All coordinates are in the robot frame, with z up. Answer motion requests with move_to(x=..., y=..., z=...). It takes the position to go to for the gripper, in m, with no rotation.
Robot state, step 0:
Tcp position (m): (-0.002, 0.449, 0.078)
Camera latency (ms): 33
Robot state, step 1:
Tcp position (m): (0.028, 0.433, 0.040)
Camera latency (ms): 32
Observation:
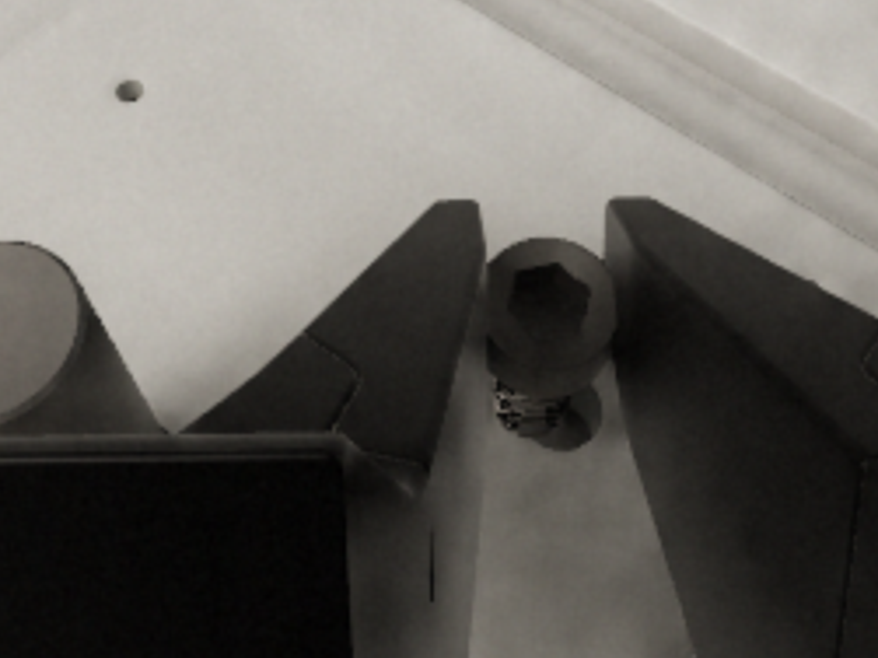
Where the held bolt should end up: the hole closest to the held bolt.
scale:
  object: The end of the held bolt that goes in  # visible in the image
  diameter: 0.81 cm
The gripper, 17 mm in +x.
move_to(x=0.045, y=0.433, z=0.040)

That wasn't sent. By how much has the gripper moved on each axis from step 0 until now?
(0.030, -0.016, -0.038)
